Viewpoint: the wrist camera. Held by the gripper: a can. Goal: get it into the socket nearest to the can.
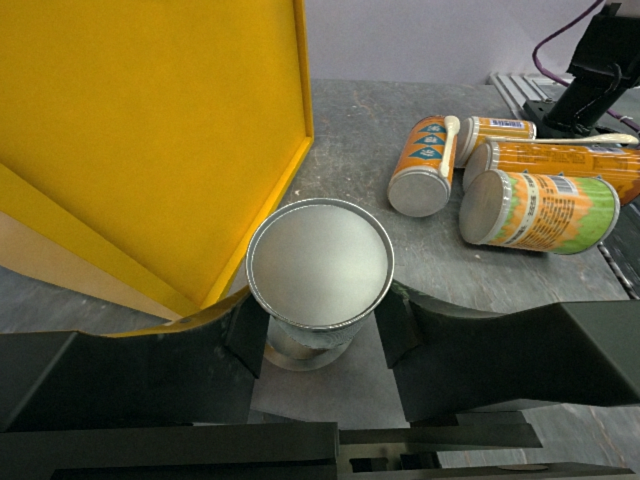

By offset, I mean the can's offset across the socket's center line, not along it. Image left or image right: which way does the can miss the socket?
Image right

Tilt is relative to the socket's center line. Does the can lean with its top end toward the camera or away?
toward
